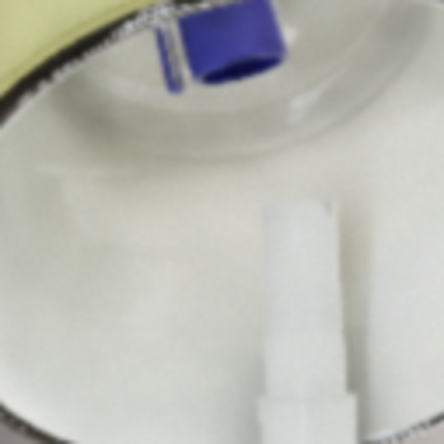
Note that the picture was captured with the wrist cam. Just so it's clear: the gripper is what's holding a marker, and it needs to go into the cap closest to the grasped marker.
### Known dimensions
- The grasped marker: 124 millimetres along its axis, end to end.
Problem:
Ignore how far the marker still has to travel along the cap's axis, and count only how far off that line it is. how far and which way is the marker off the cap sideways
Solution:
3.2 mm right
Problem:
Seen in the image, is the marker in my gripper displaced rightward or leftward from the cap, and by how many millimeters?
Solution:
Rightward, 3.2 mm
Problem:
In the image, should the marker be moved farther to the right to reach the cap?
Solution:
No
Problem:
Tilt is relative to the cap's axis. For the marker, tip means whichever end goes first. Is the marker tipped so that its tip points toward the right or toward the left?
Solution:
Its tip points toward the right.
